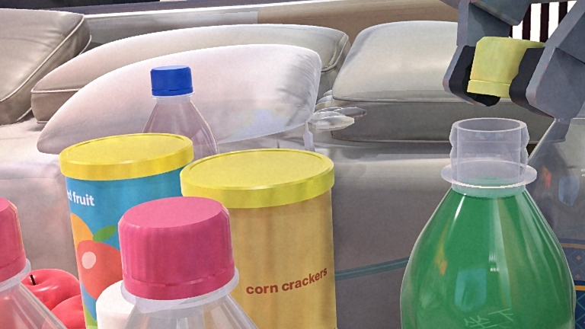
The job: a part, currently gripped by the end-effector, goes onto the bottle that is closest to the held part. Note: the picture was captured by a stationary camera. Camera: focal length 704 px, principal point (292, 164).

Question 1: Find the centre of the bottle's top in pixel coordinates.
(489, 124)
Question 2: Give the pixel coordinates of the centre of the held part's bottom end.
(512, 98)
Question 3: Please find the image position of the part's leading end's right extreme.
(558, 105)
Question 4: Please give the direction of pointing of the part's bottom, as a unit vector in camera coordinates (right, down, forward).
[-0.15, 0.98, 0.13]
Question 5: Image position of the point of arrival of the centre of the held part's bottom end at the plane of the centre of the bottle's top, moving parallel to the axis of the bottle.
(511, 123)
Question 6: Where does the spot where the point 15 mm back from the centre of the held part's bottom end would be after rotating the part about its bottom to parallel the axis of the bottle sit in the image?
(513, 55)
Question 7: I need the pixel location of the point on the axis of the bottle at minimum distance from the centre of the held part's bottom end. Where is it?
(489, 99)
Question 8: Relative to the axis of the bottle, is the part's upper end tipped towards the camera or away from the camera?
Away
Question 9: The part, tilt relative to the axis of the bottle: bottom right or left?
Left
